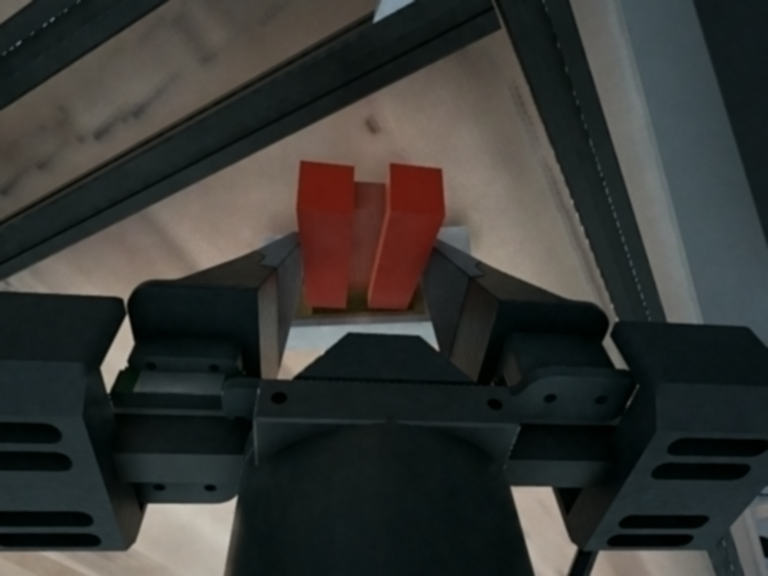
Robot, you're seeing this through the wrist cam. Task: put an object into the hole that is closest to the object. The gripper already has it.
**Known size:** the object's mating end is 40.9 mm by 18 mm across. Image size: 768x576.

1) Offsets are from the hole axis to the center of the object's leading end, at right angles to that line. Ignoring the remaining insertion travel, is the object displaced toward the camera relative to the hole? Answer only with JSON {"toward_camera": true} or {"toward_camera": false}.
{"toward_camera": true}
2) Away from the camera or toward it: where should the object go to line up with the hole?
Away from it
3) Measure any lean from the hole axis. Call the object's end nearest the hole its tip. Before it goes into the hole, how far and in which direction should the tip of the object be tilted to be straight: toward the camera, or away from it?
3° toward the camera
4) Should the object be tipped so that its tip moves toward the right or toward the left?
Its tip should move toward the right.
